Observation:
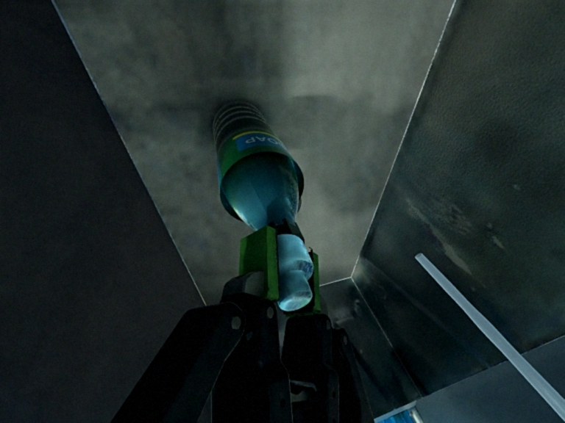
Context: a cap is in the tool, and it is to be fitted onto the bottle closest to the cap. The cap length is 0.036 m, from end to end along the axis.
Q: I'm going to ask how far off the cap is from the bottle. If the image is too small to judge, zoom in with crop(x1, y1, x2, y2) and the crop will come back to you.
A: crop(220, 220, 330, 330)
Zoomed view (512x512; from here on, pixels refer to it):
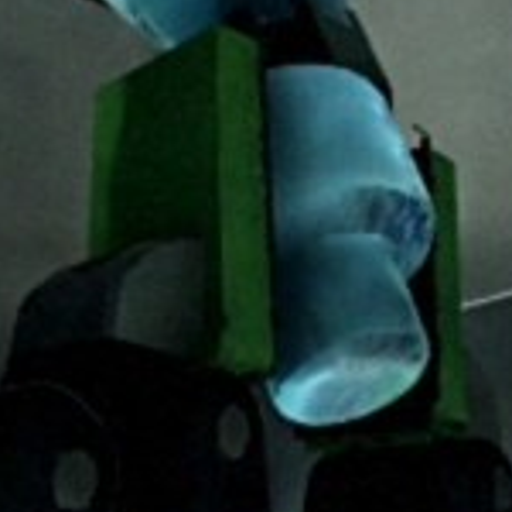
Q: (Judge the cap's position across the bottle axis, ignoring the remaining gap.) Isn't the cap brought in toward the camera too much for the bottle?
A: Yes
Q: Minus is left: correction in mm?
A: 5.3 mm
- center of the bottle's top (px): x=307, y=138
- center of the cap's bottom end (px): x=271, y=147
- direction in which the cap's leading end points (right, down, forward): [-0.29, -0.62, 0.73]
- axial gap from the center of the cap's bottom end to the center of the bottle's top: 4.4 mm
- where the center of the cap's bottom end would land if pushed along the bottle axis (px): x=263, y=124
